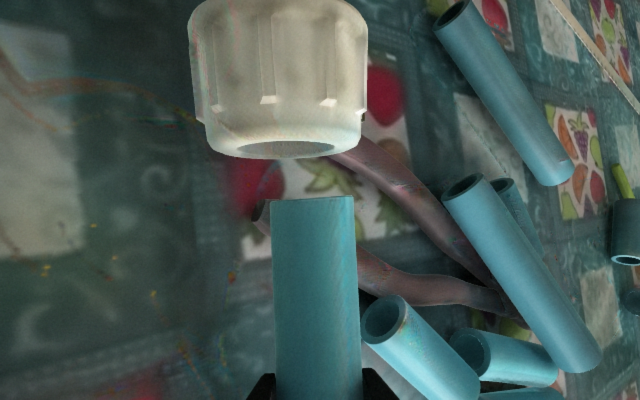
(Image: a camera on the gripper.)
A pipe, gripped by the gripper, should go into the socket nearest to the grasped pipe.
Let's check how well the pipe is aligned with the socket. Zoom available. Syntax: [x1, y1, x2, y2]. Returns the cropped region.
[160, 20, 540, 400]
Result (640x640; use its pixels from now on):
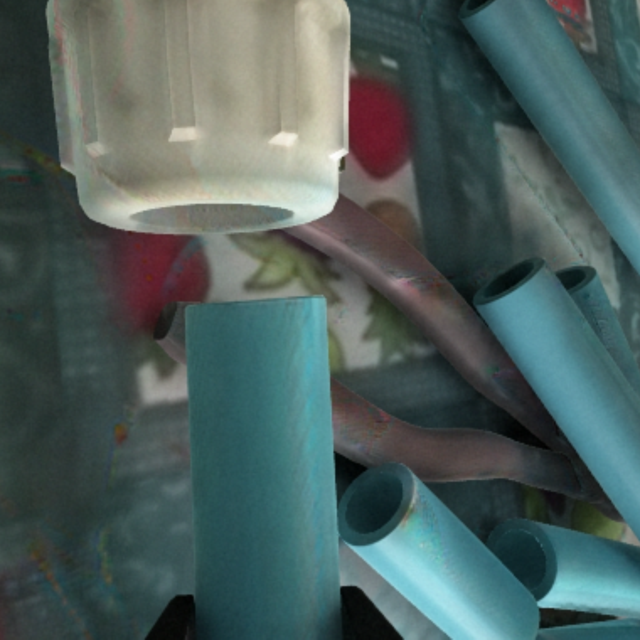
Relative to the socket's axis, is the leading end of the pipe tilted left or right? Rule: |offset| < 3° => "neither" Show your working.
Leading end at [255, 297]
30 mm back along its center line: [263, 501]
If it were straight, that would be at [263, 500]
The difference has a component of 0.2 px left
At about 6.81 px/mm, that's 0.2 / 6.81 = 0.0 mm
Its back end leans asin(0.0 / 30) = 0° that way
Final answer: neither
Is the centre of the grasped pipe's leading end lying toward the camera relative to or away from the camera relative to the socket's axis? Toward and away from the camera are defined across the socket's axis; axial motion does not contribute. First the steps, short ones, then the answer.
Leading end at [255, 297], socket at [212, 218]
Gap along the axis ≈ 10.9 mm
Pushed straight in, it lands at [252, 224]
Its miss has a component of 7.7 px away from the camera
Scale that way ≈ 1.11 px/mm
Offset = 7.7 / 1.11 = 6.9 mm
Final answer: Away
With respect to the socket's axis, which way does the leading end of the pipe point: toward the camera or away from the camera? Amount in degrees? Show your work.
If it were straight, the pipe would be seen about 87° from end-on
It's seen about 86° from end-on
Its back end leans 87 - 86 = 1° toward the camera, so its leading end points away from the camera
Final answer: 1° away
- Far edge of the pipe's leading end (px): [253, 301]
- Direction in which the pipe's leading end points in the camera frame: [-0.04, -1.00, 0.05]
